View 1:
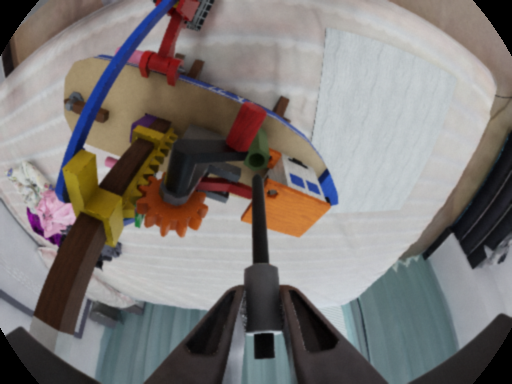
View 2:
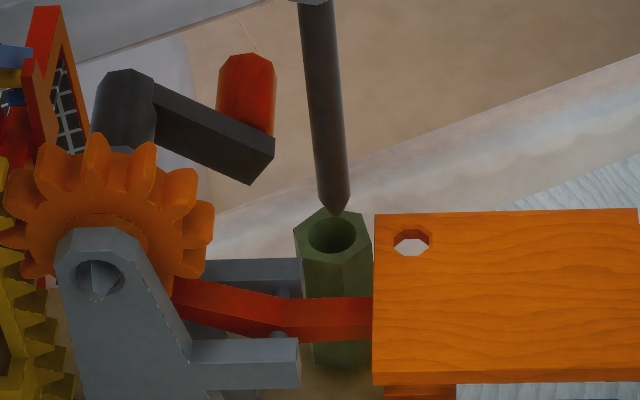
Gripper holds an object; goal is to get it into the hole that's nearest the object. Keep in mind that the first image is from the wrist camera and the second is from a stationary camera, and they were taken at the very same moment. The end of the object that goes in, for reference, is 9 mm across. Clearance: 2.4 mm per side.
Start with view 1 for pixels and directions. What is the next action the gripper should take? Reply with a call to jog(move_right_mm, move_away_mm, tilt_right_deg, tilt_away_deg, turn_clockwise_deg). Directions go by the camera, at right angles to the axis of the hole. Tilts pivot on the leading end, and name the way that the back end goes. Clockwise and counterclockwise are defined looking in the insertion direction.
jog(0.0, -4.6, 0, 0, 0)
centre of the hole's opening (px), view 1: (256, 160)
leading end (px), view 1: (257, 175)
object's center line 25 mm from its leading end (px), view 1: (258, 196)
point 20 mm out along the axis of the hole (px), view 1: (257, 174)
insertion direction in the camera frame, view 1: [-0.02, -0.67, 0.74]
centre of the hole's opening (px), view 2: (332, 235)
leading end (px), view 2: (336, 211)
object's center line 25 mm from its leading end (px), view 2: (329, 147)
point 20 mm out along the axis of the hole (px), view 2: (326, 186)
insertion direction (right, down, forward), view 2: [0.08, 0.68, 0.73]
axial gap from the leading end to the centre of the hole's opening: 14 mm
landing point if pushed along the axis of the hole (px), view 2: (339, 245)
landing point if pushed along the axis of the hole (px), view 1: (256, 165)
